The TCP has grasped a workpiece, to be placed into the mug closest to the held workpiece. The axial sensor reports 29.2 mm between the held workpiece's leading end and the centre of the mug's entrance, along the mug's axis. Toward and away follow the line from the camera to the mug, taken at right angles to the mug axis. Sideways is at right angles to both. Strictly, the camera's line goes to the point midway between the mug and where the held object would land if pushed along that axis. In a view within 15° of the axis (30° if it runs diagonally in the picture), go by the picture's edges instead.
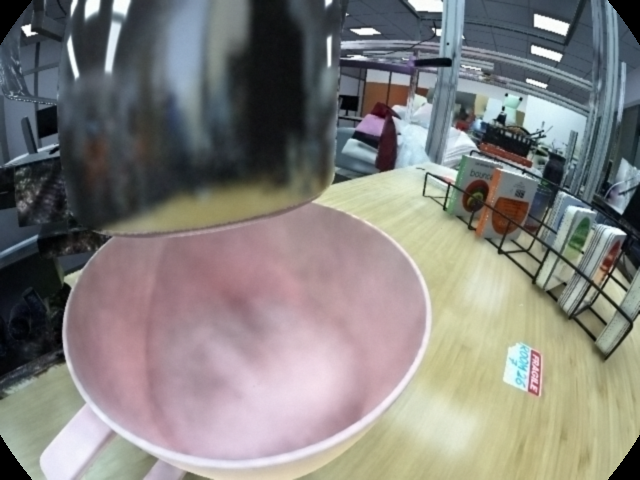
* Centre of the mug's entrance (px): (238, 262)
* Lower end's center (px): (200, 175)
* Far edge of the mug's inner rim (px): (226, 197)
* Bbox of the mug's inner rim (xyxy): [66, 197, 425, 458]
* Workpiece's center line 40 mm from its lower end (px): (200, 35)
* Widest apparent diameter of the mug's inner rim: 358 px
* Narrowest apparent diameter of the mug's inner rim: 258 px
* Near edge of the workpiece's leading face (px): (193, 240)
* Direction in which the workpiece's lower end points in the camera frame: [-0.08, 0.86, 0.50]
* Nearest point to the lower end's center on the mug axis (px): (232, 175)
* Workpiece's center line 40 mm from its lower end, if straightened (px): (201, 35)
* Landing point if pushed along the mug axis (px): (210, 260)
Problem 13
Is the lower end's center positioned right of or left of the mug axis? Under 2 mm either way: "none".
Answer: Left
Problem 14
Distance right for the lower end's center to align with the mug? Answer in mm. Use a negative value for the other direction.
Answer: +9
